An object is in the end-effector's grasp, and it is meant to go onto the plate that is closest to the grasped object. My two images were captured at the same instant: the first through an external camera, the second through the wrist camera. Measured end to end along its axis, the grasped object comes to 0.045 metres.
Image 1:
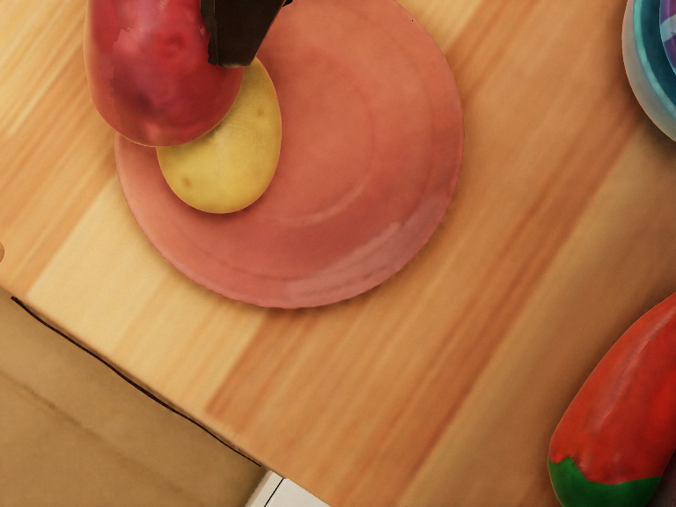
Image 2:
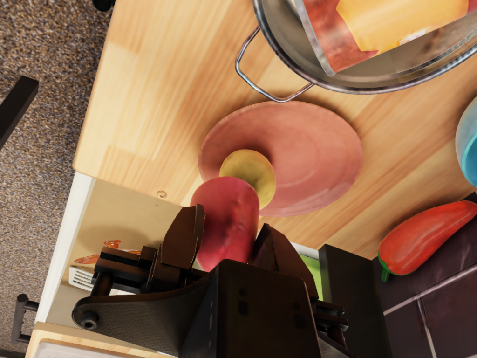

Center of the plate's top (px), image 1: (290, 134)
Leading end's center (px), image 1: (169, 74)
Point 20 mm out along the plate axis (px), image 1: (289, 114)
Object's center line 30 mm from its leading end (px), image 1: (160, 9)
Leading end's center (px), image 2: (226, 205)
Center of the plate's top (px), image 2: (279, 164)
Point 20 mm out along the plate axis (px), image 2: (280, 190)
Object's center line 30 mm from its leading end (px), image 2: (223, 246)
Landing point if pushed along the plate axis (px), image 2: (229, 161)
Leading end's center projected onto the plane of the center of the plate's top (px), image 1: (184, 113)

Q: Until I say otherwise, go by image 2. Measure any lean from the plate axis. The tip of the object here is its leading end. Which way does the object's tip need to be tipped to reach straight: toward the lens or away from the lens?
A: Toward the lens, by 10°.

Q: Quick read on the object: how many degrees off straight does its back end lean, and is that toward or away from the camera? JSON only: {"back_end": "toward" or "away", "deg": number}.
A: {"back_end": "toward", "deg": 10}

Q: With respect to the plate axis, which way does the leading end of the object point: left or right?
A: Left

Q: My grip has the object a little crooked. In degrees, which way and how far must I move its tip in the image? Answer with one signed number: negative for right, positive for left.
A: -2°

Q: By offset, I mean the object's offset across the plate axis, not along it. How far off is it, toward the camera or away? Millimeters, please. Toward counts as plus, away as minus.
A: +2.5 mm

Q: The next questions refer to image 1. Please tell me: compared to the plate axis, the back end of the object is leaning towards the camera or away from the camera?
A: Away

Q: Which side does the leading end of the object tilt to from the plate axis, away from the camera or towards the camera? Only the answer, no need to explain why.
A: Towards

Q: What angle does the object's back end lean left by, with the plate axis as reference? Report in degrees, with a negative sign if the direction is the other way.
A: -5
